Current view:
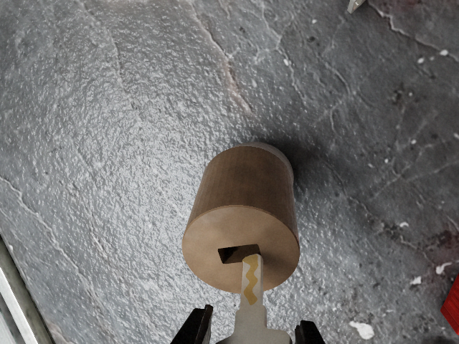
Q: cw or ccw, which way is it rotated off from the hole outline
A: ccw

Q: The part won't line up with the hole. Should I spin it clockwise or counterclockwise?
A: Spin it 10° clockwise.

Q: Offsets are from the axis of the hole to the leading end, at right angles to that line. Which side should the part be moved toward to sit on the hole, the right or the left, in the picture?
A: left

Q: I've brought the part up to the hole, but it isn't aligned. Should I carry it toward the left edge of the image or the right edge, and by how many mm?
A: The left edge, 4.8 mm
